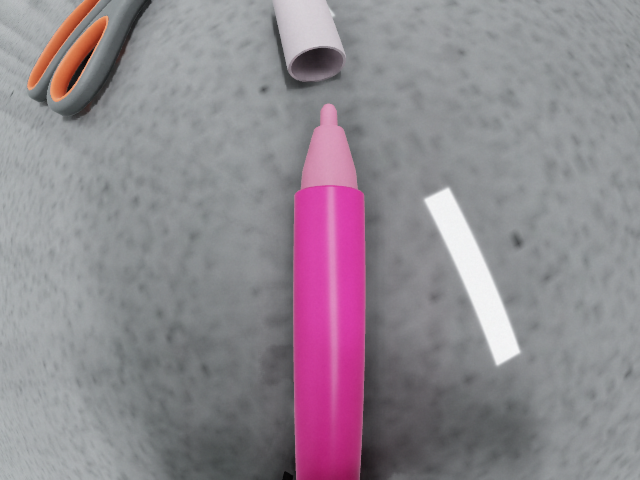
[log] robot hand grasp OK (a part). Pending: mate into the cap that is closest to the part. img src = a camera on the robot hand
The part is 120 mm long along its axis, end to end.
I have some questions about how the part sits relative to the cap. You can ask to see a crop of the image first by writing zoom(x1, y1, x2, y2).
zoom(180, 10, 430, 260)
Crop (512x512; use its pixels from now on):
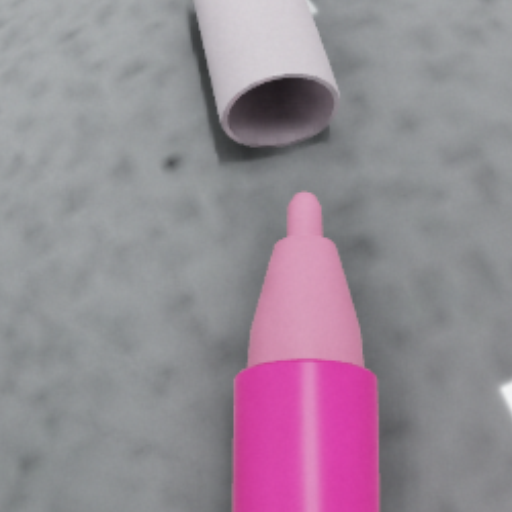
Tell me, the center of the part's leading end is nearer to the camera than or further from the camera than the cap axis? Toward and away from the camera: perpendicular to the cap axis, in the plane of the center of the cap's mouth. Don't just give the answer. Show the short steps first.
Leading end at (304, 197), cap at (281, 112)
Gap along the axis ≈ 15.1 mm
Pushed straight in, it lands at (279, 104)
Its miss has a component of 8.6 px nearer to the camera
Scale that way ≈ 4.56 px/mm
Offset = 8.6 / 4.56 = 1.9 mm
=> nearer
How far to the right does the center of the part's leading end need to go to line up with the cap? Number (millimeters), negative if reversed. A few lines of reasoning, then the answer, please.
Leading end at (304, 197), cap at (281, 112)
Gap along the axis ≈ 15.1 mm
Pushed straight in, it lands at (279, 104)
Its miss has a component of 0.0 px to the left
Scale that way ≈ 7.66 px/mm
Offset = 0.0 / 7.66 = 0.0 mm
=> 0.0
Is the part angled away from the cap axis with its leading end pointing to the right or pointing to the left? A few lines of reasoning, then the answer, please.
Leading end at (304, 197)
30 mm back along its center line: (306, 444)
If it were straight, that would be at (364, 437)
The difference has a component of 58.4 px to the left
At about 9.34 px/mm, that's 58.4 / 9.34 = 6.3 mm
Its back end leans asin(6.3 / 30) = 12° that way, so its leading end points to the right
=> right
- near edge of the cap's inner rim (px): (272, 79)
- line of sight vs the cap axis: 52°
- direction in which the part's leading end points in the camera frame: [0.00, -0.99, 0.11]
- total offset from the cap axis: 1.9 mm
